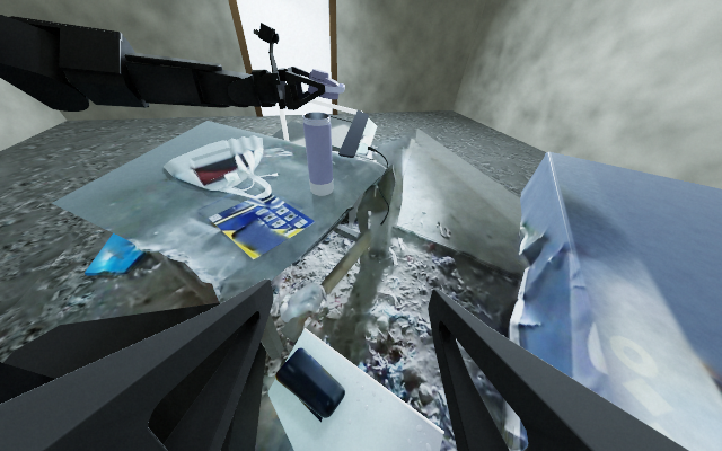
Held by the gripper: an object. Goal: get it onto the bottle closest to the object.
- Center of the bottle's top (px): [316, 115]
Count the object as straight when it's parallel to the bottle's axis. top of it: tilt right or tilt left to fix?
left
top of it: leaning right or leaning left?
right
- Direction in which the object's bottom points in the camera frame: [-0.23, 0.75, 0.62]
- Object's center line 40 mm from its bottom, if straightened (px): [322, 74]
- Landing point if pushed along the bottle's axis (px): [324, 114]
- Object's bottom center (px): [323, 95]
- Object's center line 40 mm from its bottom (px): [325, 74]
